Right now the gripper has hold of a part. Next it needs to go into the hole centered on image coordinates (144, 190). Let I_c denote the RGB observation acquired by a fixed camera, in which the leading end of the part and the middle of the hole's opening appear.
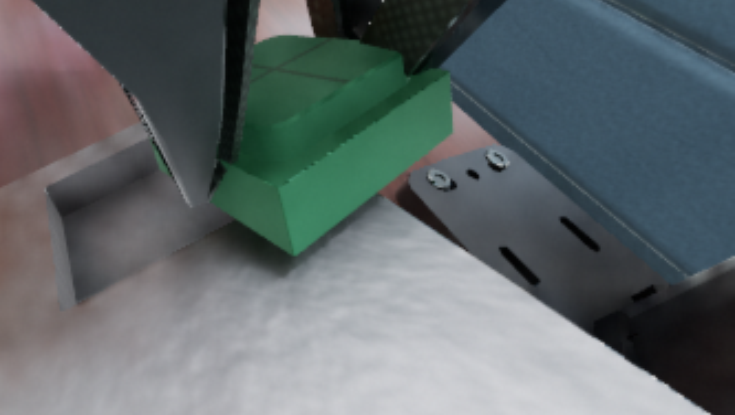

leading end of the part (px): (291, 152)
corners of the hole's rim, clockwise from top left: (44, 187), (196, 114), (283, 193), (59, 313)
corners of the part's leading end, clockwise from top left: (159, 169), (290, 94), (455, 132), (294, 257)
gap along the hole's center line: 4 mm
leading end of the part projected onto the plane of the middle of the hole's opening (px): (296, 171)
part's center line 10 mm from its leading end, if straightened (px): (277, 97)

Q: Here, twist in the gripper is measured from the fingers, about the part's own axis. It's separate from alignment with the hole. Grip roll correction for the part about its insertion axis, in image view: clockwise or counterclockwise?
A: clockwise

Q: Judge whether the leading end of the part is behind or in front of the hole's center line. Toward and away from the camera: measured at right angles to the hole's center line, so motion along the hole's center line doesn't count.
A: in front

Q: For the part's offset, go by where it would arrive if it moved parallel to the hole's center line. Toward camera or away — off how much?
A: 9 mm toward the camera.

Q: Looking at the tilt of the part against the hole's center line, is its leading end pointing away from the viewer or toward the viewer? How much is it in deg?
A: 2.9 degrees toward

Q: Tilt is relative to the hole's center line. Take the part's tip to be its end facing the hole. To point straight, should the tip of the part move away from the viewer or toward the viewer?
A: away

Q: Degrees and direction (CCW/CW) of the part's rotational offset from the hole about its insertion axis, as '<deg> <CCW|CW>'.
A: 13.1 CCW

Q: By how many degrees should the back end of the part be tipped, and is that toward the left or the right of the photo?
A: 2.9°, toward the left.

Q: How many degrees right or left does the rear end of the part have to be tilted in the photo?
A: 2.9° left.
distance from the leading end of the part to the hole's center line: 27 mm
